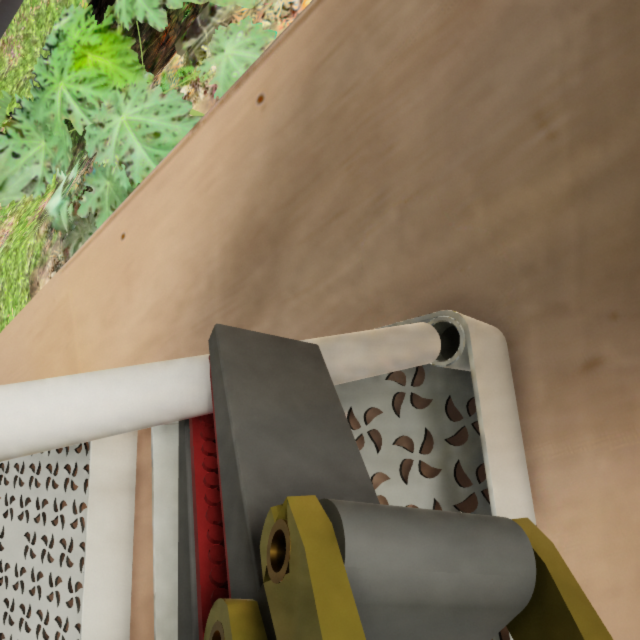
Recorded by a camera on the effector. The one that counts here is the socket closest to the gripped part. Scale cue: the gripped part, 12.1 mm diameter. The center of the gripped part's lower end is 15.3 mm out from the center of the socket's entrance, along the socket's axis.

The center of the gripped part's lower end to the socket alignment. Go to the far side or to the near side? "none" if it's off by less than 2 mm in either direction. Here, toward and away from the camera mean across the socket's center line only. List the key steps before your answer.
Leading end at x=424, y=343, socket at x=441, y=340
Gap along the axis ≈ 15.3 mm
Pushed straight in, it lands at x=450, y=348
Its miss has a component of 10.6 px to the near side
Scale that way ≈ 2.83 px/mm
Offset = 10.6 / 2.83 = 3.7 mm
=> far side
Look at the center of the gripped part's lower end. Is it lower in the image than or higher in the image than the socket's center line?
lower
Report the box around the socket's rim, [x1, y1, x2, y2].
[424, 321, 459, 360]
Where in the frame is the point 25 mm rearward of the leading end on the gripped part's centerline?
x=366, y=353
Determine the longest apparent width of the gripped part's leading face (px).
42 px
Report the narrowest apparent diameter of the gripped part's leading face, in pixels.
34 px
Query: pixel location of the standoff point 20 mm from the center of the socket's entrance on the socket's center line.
x=405, y=333
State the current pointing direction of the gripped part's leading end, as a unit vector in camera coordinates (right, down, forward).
[0.72, -0.09, 0.69]
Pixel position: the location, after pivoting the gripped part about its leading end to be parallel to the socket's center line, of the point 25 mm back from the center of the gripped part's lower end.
x=372, y=332
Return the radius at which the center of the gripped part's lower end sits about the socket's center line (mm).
4.1 mm
